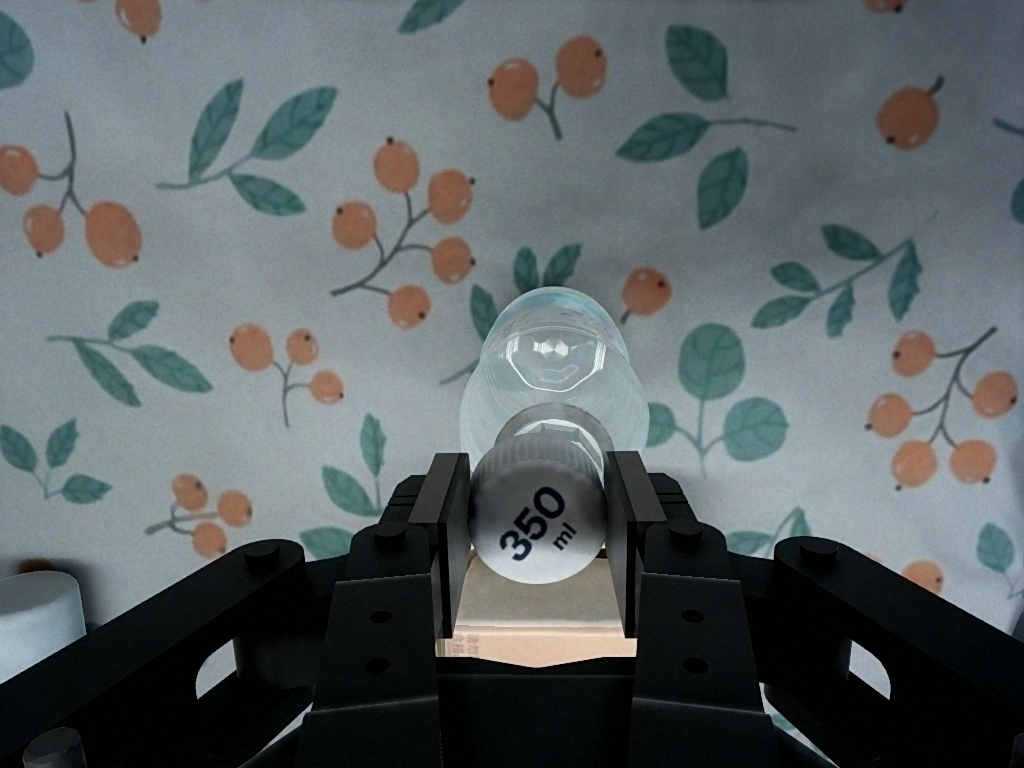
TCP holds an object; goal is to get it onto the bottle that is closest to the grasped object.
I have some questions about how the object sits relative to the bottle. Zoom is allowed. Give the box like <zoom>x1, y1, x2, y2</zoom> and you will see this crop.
<zoom>410, 430, 630, 650</zoom>
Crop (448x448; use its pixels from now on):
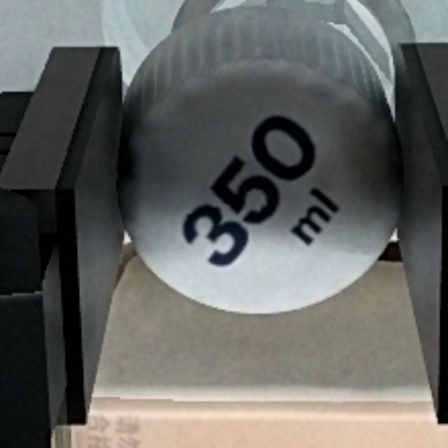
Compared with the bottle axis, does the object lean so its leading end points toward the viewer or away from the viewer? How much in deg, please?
4° toward
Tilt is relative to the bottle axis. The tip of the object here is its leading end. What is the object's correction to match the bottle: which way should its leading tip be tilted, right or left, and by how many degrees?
Right, 5 degrees
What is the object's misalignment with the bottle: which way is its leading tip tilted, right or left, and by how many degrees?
Left, 5 degrees
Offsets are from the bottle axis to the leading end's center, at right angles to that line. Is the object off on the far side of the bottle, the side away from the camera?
No
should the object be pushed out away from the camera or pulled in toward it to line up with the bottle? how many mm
pushed out away from the camera, 2.9 mm
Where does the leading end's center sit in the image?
(254, 128)
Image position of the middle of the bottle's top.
(291, 109)
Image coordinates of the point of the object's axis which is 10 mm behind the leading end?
(259, 173)
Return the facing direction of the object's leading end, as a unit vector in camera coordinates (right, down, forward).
[-0.02, -0.32, 0.95]
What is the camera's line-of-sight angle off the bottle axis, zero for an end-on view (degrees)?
22
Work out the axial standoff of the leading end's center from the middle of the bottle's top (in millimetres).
13.1
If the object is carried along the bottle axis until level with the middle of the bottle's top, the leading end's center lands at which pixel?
(257, 84)
